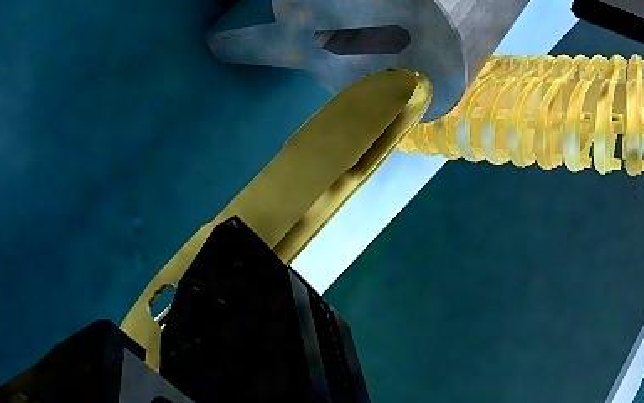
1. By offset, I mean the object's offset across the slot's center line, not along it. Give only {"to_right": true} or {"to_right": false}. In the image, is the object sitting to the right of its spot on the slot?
{"to_right": true}
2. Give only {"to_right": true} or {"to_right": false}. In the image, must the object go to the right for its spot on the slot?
{"to_right": false}
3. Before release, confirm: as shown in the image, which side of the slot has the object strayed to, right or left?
Right
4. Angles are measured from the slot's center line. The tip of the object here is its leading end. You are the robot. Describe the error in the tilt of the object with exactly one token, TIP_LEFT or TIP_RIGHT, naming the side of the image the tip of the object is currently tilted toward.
TIP_RIGHT
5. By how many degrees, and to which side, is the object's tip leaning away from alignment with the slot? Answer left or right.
4 degrees, right
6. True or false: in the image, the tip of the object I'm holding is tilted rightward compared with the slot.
True
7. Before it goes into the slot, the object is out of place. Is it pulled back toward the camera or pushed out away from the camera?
Pulled back
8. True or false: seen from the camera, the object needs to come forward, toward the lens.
False
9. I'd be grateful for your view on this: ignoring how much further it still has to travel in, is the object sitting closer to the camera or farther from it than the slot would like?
closer
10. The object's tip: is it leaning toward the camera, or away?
toward
